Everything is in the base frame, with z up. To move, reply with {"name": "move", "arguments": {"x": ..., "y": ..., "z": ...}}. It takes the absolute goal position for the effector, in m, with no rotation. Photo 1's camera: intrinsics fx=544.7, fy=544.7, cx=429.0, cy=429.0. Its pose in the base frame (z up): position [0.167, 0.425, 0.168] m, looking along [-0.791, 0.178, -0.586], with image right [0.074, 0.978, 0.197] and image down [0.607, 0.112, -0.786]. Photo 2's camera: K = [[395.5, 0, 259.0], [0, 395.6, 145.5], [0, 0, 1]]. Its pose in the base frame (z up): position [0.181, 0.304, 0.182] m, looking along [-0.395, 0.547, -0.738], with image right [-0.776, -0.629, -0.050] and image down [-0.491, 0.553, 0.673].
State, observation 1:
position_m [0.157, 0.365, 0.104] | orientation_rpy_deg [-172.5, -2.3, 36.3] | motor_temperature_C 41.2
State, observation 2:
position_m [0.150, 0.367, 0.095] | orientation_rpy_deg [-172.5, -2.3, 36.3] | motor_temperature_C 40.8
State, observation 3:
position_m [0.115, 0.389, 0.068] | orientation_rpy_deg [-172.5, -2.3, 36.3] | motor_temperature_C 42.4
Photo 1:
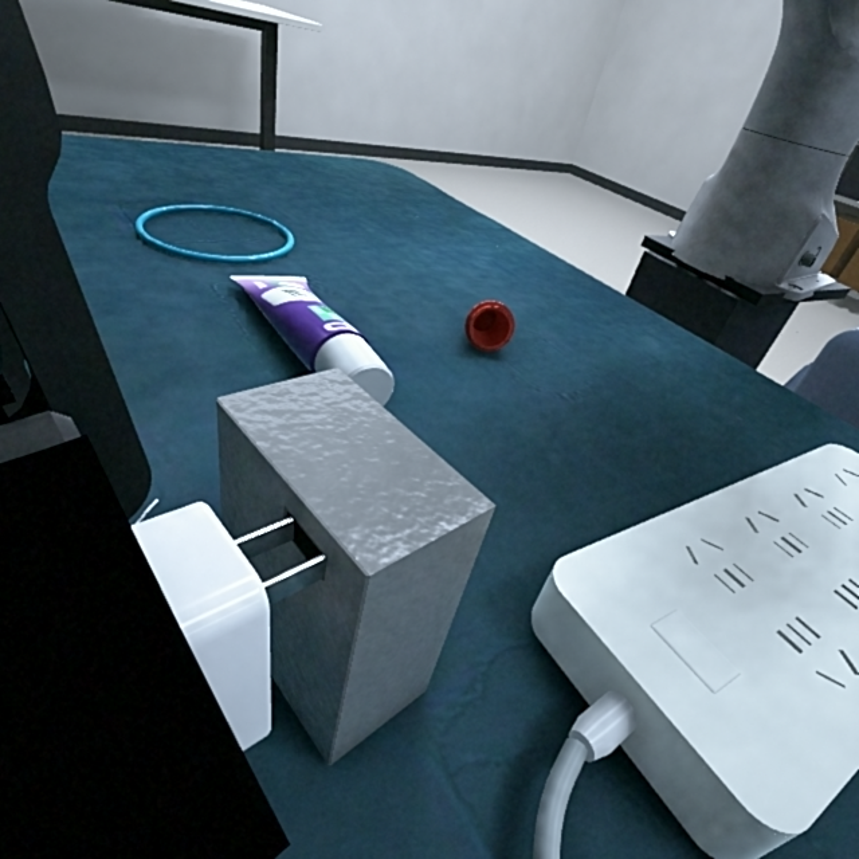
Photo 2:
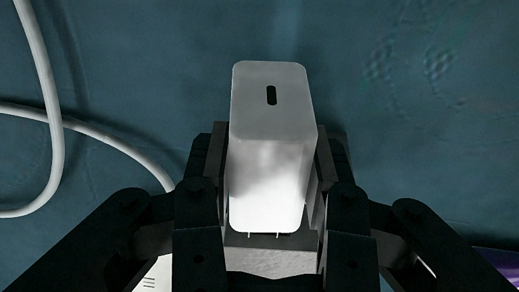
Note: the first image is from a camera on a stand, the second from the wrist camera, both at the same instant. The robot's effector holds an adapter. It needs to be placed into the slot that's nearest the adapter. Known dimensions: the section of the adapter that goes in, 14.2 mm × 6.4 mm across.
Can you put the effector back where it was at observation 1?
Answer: {"name": "move", "arguments": {"x": 0.157, "y": 0.365, "z": 0.104}}
